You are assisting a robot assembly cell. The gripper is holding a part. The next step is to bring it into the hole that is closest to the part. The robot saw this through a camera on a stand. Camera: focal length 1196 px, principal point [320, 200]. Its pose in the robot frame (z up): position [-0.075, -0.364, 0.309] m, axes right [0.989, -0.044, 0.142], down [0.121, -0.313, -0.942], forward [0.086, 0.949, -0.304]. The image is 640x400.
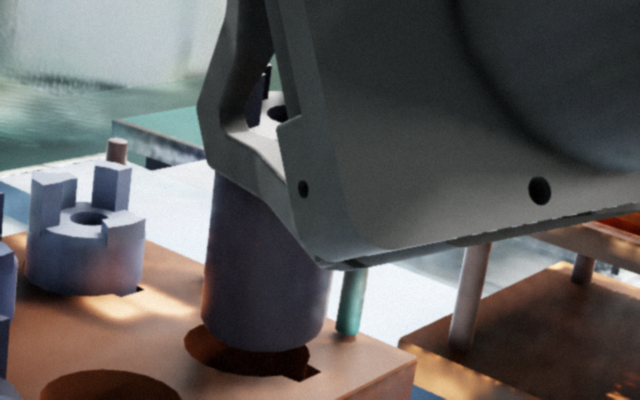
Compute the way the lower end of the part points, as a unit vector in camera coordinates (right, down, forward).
[-0.13, 0.88, 0.45]
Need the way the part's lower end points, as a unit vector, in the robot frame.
[0.02, 0.16, -0.99]
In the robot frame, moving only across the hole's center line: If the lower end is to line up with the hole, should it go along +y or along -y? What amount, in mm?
-y, 3 mm
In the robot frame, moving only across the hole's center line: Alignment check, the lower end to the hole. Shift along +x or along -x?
-x
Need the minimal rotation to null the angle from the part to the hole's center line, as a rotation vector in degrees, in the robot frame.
[-9, 1, 0]
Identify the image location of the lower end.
[261, 319]
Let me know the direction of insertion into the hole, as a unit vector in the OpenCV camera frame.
[-0.14, 0.94, 0.30]
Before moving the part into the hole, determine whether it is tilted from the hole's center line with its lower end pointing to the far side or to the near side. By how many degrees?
far side, 9°
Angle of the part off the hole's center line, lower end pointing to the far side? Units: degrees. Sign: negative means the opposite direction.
9
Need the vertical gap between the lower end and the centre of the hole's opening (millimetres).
7 mm
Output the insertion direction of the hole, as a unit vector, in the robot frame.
[0.00, 0.00, -1.00]
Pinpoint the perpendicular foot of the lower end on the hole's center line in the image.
[258, 323]
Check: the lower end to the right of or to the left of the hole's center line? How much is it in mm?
0 mm
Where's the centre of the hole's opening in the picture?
[255, 350]
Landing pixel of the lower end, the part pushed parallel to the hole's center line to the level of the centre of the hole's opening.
[257, 345]
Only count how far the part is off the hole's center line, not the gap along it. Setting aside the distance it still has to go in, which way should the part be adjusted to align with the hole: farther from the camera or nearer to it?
Nearer
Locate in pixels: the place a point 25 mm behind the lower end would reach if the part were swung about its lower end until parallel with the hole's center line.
[275, 217]
